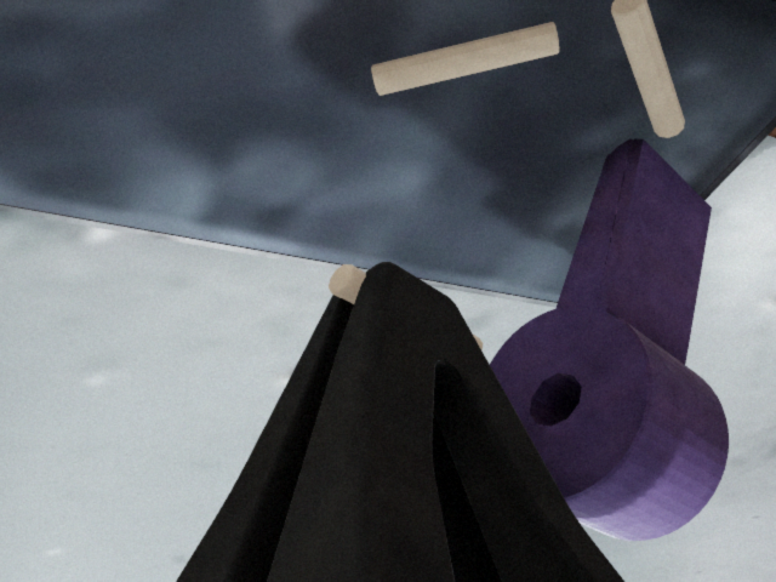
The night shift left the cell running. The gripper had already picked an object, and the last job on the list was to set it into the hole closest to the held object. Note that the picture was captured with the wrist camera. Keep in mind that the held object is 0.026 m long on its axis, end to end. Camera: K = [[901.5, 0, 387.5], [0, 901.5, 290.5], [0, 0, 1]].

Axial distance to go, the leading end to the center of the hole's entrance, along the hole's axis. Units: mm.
17 mm
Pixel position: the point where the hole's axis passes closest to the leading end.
(488, 361)
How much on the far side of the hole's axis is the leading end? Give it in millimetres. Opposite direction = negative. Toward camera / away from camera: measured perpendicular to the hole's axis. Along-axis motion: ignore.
4
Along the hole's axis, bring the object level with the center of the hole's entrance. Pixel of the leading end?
(538, 388)
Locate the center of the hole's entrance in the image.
(555, 399)
